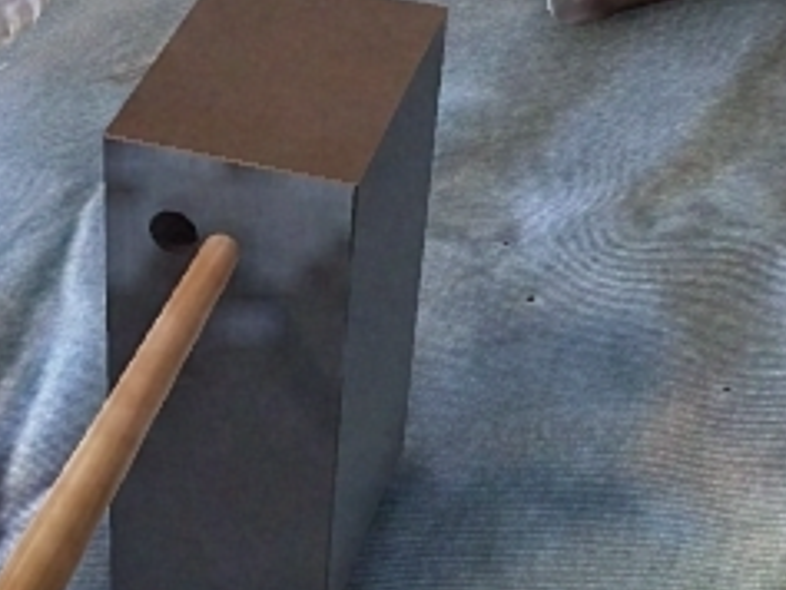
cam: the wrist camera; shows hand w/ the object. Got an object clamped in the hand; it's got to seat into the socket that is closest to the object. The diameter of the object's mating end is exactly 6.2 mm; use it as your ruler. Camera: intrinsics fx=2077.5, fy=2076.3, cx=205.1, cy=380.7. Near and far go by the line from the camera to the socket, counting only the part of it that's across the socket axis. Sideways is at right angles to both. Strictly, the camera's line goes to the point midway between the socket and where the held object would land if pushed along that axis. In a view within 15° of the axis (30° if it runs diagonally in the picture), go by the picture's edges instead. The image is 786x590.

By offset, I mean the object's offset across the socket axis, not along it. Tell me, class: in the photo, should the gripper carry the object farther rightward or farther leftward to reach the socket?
It should carry it farther leftward.

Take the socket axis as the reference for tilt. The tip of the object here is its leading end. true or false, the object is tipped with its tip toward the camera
false

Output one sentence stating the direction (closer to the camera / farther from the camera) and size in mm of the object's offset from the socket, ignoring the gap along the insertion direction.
The object is 4.4 mm closer to the camera.
